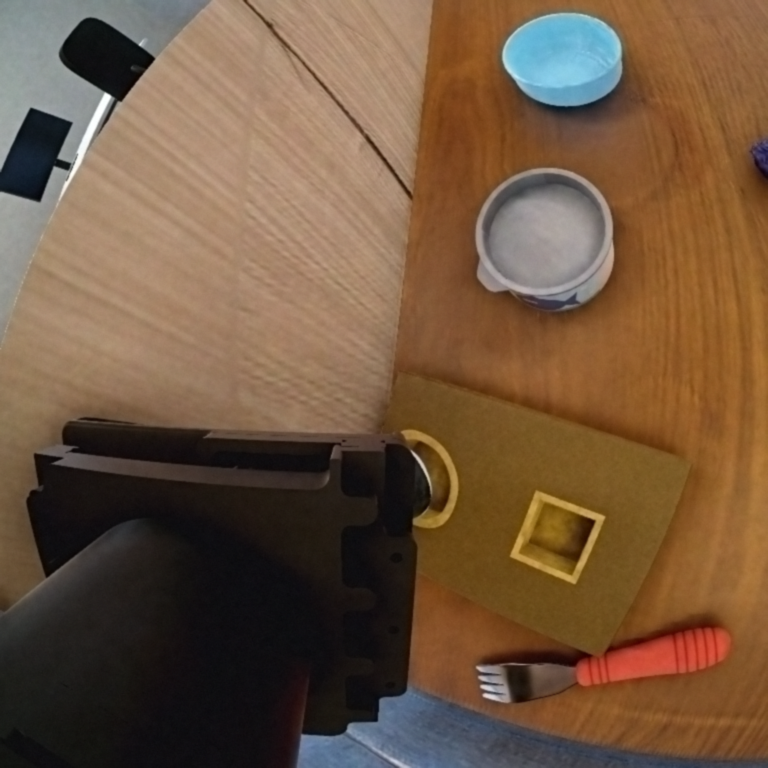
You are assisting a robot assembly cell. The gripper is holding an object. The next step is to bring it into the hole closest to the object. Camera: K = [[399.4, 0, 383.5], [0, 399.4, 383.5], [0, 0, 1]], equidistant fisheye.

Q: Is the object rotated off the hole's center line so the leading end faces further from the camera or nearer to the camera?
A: nearer
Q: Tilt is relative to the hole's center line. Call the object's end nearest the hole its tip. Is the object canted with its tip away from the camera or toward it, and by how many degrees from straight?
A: Tip toward the camera, 18°
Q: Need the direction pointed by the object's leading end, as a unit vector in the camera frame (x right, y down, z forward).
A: [0.78, -0.04, 0.63]
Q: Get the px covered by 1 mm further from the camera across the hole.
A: 1.8
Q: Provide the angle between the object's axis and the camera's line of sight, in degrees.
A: 49
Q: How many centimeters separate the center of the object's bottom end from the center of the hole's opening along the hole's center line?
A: 0.7 cm
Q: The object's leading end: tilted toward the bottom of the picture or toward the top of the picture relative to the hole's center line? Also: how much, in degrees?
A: 2° up
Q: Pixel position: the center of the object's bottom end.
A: x=410, y=479
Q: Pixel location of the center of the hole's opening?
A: x=418, y=478
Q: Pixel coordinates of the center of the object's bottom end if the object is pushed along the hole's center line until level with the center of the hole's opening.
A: x=417, y=478
